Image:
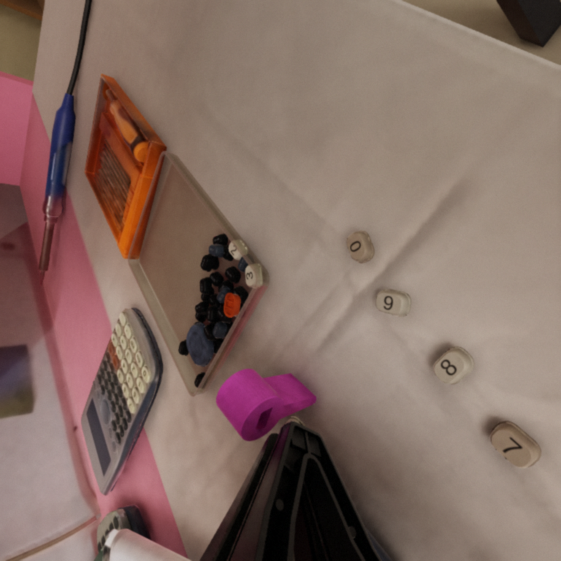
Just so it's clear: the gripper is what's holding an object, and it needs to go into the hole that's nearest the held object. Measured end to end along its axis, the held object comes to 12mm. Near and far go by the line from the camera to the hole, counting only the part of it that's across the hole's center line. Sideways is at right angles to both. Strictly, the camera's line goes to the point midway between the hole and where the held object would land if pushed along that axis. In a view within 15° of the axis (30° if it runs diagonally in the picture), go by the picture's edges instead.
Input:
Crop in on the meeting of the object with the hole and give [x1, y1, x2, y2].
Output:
[230, 360, 330, 460]
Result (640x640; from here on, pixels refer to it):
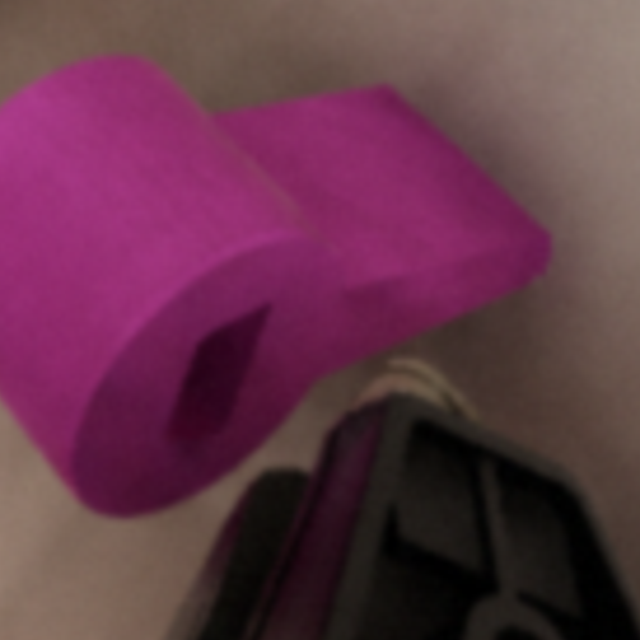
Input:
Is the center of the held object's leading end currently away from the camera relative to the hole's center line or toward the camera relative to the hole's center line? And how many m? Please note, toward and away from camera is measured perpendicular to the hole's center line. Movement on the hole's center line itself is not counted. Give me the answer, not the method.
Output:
Away, 0.0034 m
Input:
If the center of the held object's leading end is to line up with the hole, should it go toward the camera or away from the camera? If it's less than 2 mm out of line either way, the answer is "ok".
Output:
Toward
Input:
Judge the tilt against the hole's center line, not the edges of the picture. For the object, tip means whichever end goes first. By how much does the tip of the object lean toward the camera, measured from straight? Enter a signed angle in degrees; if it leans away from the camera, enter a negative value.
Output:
21°
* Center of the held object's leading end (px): (350, 396)
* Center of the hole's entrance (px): (214, 379)
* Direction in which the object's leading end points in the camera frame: [-0.68, -0.64, 0.36]
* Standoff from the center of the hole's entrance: 0.0048 m
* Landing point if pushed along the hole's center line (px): (297, 338)
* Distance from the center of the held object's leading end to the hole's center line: 0.0059 m
